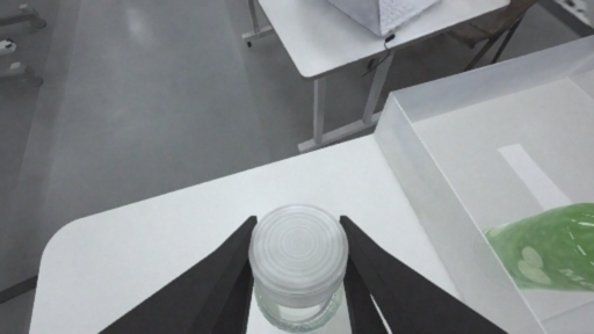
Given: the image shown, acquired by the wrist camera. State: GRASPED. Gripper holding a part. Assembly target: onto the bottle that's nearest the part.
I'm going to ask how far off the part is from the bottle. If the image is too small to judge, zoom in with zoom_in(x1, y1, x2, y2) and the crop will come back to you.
zoom_in(180, 124, 390, 334)
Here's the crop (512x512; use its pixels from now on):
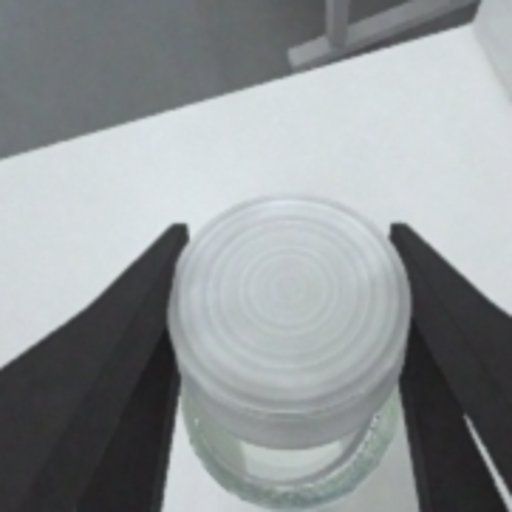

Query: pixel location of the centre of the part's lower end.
(290, 324)

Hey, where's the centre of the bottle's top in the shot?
(280, 374)

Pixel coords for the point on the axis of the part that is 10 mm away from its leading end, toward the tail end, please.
(288, 295)

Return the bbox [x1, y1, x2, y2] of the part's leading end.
[175, 229, 405, 451]

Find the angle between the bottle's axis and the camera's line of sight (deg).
4

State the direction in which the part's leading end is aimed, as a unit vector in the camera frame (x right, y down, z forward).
[0.03, 0.73, 0.68]

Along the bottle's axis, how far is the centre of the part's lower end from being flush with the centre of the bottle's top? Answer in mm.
Can't tell exactly when looking along the axis: roughly 8 to 21 mm. A look from the side would settle it.

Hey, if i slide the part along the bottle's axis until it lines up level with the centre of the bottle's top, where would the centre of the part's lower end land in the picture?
(293, 331)

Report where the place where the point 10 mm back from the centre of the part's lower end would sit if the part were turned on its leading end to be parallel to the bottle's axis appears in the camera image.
(287, 318)

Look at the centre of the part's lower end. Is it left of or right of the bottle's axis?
Right

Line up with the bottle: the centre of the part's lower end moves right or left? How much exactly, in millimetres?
2.7 mm left

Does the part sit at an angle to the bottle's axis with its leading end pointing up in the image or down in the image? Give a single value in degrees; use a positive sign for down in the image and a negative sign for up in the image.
21

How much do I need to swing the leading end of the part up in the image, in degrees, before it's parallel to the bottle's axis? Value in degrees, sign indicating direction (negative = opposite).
21

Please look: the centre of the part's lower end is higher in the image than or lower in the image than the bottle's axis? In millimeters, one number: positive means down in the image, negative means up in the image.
-7.6

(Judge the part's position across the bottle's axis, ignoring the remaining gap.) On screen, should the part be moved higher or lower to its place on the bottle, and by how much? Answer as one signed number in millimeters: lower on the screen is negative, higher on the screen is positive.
-7.6 mm

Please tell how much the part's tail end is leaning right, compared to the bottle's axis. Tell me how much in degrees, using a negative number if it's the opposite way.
1

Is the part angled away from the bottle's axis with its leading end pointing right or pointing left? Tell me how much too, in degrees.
1° left
